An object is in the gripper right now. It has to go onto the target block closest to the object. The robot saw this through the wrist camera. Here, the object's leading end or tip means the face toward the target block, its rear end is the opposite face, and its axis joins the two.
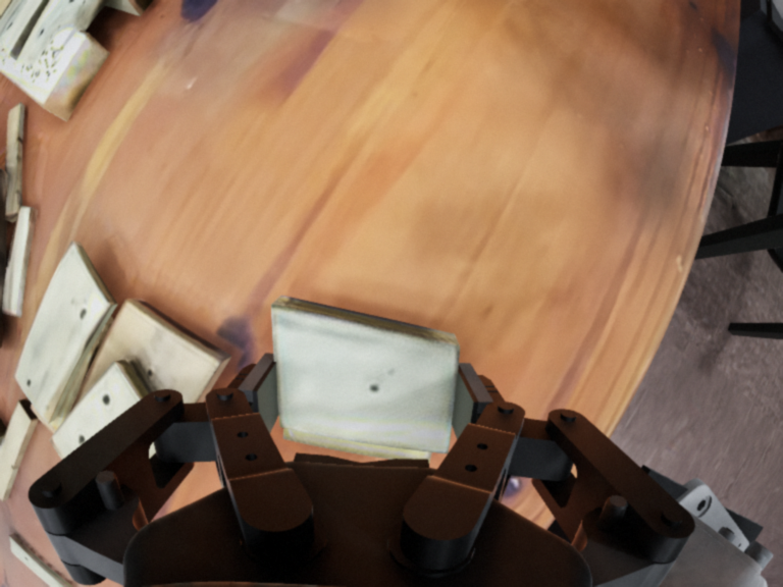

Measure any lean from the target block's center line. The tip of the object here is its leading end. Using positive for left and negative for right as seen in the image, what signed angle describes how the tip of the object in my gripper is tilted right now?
1.6°
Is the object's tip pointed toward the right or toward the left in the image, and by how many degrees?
Toward the left, 1.6°
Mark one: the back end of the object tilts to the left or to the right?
right
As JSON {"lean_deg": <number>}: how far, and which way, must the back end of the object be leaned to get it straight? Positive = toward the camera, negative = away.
{"lean_deg": 6.9}
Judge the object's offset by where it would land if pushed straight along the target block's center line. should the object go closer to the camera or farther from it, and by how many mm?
farther from the camera, 19.8 mm
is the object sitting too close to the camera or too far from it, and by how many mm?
too close to the camera, 19.8 mm
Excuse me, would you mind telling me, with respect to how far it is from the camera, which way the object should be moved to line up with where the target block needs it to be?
Farther from the camera
